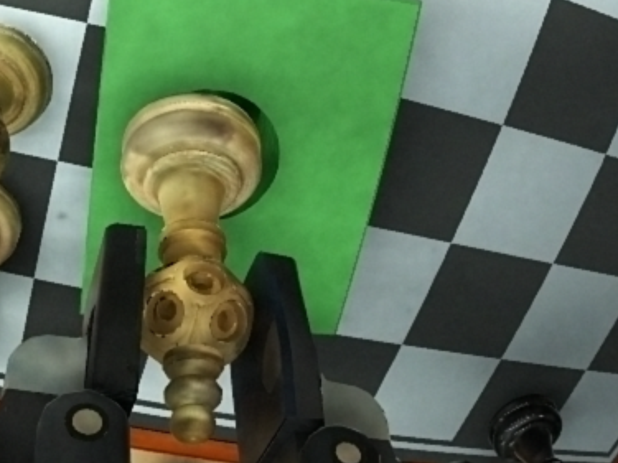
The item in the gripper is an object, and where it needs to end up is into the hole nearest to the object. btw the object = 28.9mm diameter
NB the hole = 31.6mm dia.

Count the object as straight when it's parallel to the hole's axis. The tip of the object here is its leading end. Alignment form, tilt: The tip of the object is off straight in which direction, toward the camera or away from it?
The tip is off straight by 19.2° toward the camera.
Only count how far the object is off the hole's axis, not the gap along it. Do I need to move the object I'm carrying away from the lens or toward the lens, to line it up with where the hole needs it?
I need to move it away from the lens.
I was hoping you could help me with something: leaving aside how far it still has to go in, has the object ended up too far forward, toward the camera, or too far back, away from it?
forward
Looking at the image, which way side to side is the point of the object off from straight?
Right
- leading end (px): (191, 142)
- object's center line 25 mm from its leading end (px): (193, 234)
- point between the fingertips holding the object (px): (188, 279)
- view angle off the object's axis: 43.6°
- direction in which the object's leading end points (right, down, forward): [0.03, -0.71, 0.70]
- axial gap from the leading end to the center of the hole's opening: 5 mm
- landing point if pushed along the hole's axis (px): (190, 133)
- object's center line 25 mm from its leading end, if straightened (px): (197, 198)
